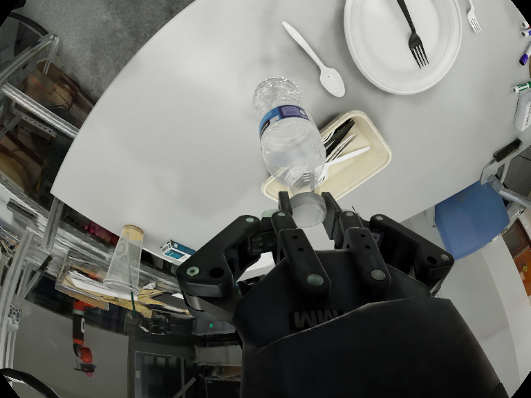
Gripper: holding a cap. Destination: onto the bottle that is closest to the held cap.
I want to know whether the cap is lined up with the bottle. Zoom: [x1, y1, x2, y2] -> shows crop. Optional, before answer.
[250, 140, 350, 240]
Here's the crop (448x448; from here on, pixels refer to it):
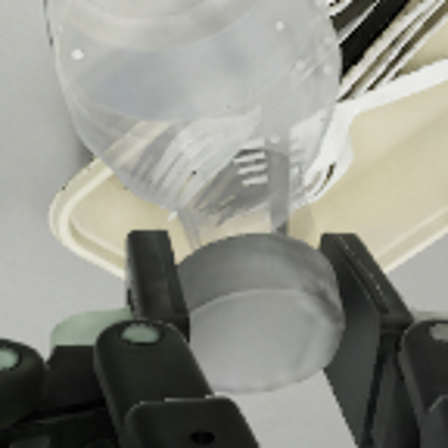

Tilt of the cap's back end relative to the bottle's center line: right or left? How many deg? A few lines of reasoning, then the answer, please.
Leading end at (248, 289)
10 mm back along its center line: (255, 337)
If it were straight, that would be at (261, 336)
The difference has a component of 5.5 px left
At about 6.15 px/mm, that's 5.5 / 6.15 = 0.9 mm
Its back end leans asin(0.9 / 10) = 5° that way, so its leading end points right
So: 5° left

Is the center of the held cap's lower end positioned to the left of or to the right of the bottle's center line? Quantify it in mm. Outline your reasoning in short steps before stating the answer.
Leading end at (248, 289), bottle at (251, 232)
Gap along the axis ≈ 14.6 mm
Pushed straight on, it lands at (230, 225)
Its miss has a component of 17.6 px left
Scale that way ≈ 5.57 px/mm
Offset = 17.6 / 5.57 = 3.2 mm
So: 3.2 mm left

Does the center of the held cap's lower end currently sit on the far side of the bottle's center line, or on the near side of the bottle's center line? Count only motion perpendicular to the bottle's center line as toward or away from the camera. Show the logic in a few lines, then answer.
Leading end at (248, 289), bottle at (251, 232)
Gap along the axis ≈ 14.6 mm
Pushed straight on, it lands at (230, 225)
Its miss has a component of 12.1 px to the near side
Scale that way ≈ 3.61 px/mm
Offset = 12.1 / 3.61 = 3.4 mm
So: Near side

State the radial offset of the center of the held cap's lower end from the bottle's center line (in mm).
4.6
